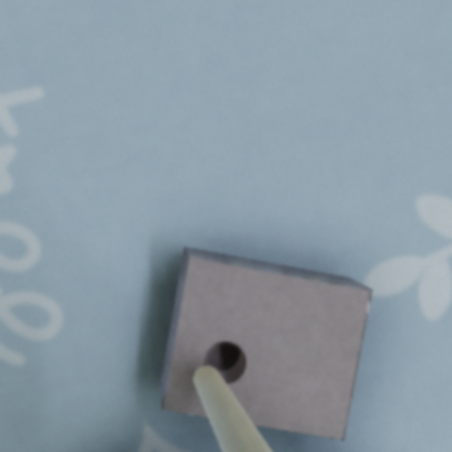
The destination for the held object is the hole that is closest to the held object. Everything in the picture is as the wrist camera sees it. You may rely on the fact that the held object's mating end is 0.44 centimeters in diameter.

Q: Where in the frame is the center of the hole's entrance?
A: (225, 362)
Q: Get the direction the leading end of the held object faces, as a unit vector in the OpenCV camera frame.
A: [-0.18, -0.17, 0.97]
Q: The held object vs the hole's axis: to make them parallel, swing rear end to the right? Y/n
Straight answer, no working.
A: No
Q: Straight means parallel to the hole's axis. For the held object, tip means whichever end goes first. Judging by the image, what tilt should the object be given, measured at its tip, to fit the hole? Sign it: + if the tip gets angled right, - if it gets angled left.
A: 2°
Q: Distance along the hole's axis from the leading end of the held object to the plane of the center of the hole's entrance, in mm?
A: Hard to tell from nearly end-on: roughly 0 to 20 mm. A look from the side would help.
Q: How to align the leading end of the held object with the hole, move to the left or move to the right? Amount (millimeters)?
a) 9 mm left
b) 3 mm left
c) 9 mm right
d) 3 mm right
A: d
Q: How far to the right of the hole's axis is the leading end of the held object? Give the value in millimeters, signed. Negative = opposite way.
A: -3
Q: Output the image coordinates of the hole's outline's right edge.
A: (246, 362)
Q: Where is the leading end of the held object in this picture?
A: (206, 378)
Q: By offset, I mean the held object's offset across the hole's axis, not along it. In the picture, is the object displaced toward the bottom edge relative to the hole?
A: Yes
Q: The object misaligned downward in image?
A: Yes
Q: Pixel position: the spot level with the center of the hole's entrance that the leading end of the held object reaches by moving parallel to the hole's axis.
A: (204, 371)
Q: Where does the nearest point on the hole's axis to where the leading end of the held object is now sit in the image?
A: (228, 370)
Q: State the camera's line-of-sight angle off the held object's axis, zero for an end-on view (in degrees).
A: 8
